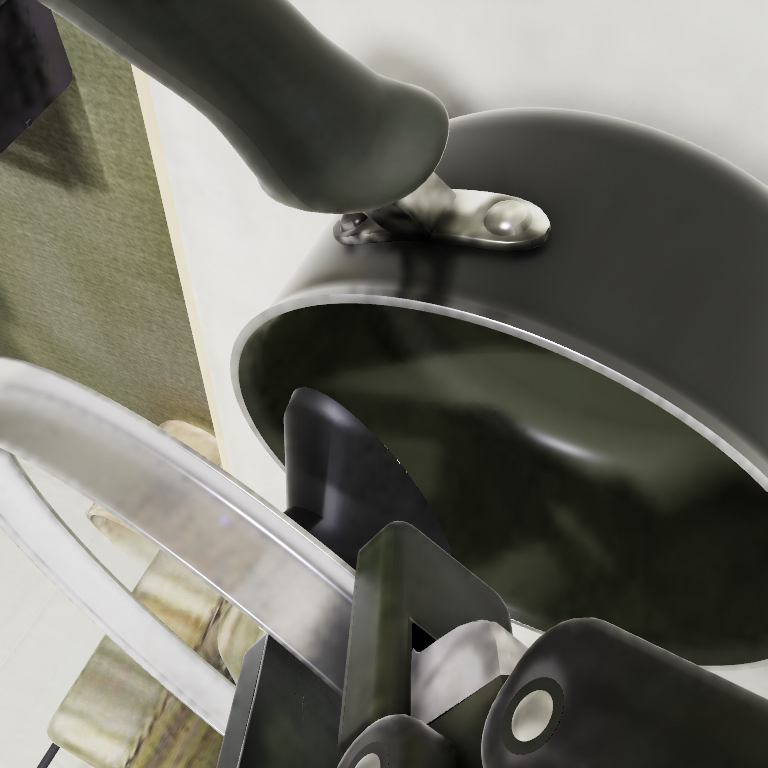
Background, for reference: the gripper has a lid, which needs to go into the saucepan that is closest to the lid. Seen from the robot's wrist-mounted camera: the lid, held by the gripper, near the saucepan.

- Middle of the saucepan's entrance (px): (496, 512)
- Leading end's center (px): (380, 486)
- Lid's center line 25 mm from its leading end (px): (311, 572)
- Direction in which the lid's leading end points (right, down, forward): [0.57, -0.67, 0.47]
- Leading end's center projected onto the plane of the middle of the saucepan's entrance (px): (406, 439)
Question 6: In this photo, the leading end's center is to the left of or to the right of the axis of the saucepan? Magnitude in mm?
Left, 26.5 mm
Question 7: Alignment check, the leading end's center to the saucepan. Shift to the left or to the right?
Right
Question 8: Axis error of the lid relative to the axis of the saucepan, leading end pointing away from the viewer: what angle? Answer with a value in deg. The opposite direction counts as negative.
+2
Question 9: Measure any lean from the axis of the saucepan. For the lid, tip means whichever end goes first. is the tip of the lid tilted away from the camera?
yes
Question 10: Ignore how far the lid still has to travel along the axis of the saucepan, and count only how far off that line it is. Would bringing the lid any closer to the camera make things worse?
Yes
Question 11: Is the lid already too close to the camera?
Yes
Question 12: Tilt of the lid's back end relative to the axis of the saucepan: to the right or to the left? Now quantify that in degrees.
Left, 9°
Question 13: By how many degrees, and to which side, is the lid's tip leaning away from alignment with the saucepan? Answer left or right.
9 degrees, right
